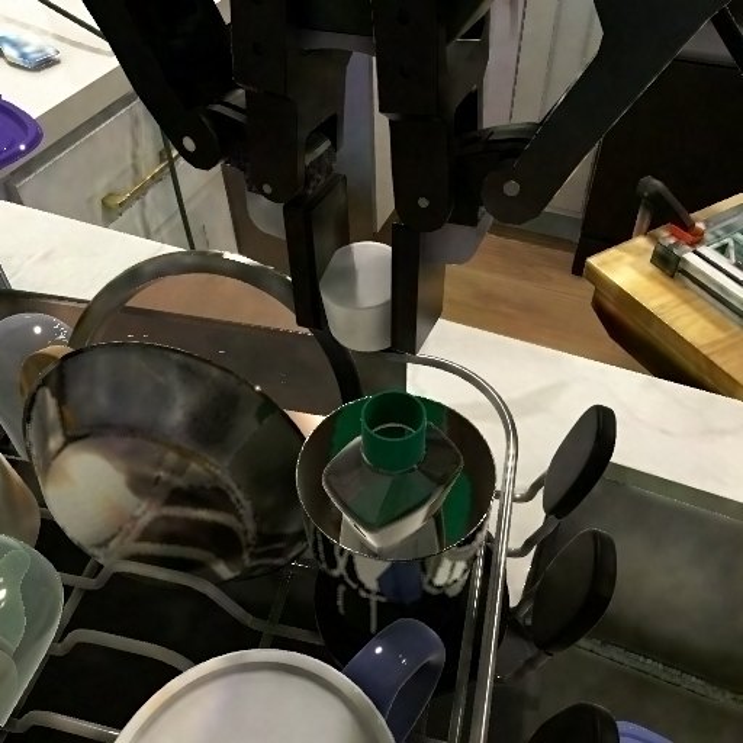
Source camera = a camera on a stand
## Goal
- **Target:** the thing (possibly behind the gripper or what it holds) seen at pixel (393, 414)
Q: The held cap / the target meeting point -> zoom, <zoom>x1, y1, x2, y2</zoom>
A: <zoom>180, 250, 510, 580</zoom>
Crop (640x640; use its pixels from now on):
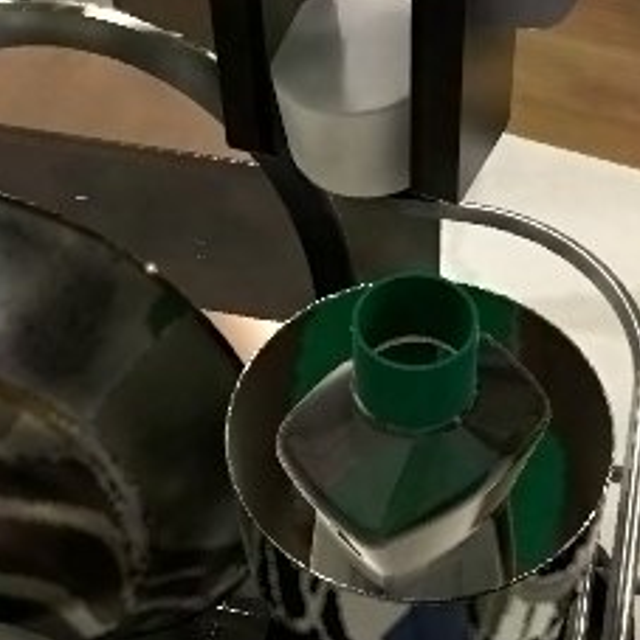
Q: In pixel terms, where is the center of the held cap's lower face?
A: [370, 130]
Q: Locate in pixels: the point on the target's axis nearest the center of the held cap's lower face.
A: [415, 155]
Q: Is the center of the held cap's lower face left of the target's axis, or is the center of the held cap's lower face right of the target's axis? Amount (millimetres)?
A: 6.2 mm left
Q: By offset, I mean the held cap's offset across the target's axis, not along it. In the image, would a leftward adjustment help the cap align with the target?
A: No
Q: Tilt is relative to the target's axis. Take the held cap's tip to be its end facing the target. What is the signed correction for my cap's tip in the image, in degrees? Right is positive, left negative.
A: -4.7°
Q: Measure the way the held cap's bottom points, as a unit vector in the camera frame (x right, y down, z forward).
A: [0.11, 0.54, 0.83]
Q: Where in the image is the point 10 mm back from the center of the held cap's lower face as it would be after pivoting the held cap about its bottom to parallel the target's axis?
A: [368, 76]
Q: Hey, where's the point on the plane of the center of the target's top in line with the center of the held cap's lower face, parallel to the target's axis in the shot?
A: [376, 294]
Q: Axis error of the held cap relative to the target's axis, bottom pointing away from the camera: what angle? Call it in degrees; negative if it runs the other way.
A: 10.2
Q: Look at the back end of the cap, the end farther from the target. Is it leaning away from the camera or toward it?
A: Toward it
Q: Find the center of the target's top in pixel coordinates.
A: [415, 319]
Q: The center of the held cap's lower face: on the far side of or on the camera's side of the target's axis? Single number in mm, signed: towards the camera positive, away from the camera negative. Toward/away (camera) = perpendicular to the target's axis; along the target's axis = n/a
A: -5.3
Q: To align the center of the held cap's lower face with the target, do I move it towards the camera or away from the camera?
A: towards
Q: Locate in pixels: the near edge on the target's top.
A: [416, 370]
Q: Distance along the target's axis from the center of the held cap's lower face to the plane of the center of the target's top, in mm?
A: 35.7 mm
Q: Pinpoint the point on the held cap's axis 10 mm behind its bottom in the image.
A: [362, 85]
